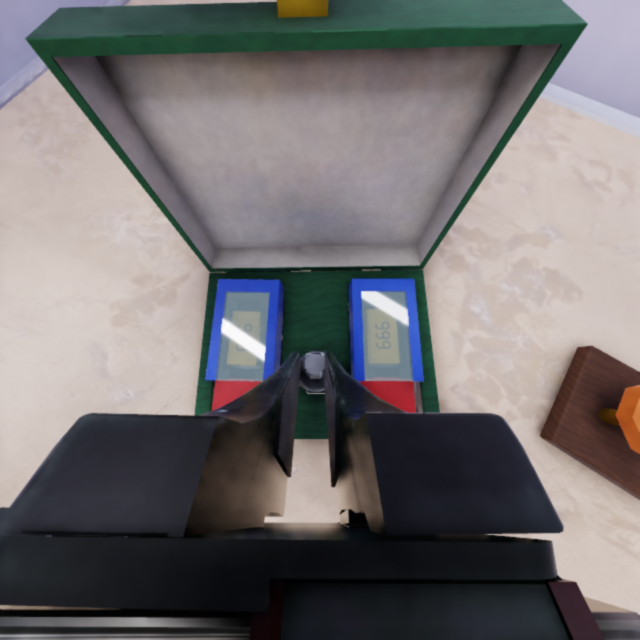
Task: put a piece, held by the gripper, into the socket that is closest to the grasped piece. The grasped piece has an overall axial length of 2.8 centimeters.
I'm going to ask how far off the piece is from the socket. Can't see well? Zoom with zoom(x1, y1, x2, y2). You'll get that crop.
zoom(250, 300, 350, 400)
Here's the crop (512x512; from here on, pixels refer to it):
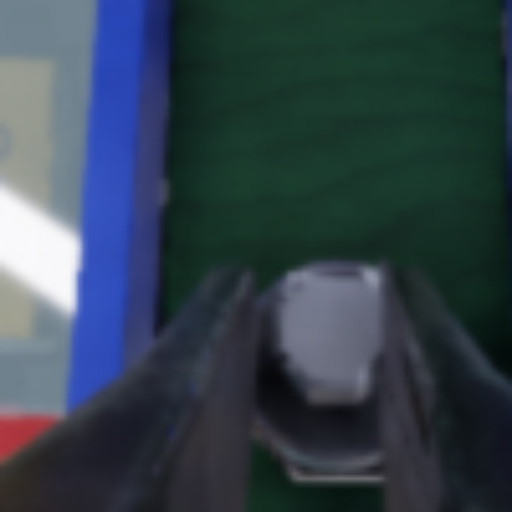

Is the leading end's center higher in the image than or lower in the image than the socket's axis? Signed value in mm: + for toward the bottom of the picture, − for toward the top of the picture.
0.0

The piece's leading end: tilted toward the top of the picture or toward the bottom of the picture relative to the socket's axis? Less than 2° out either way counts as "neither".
down

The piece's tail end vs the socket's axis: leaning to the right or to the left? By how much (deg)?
0°
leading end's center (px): (339, 375)
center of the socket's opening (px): (338, 374)
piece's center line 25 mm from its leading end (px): (333, 333)
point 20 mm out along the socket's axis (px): (333, 375)
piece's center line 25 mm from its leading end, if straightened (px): (333, 376)
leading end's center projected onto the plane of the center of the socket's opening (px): (340, 375)
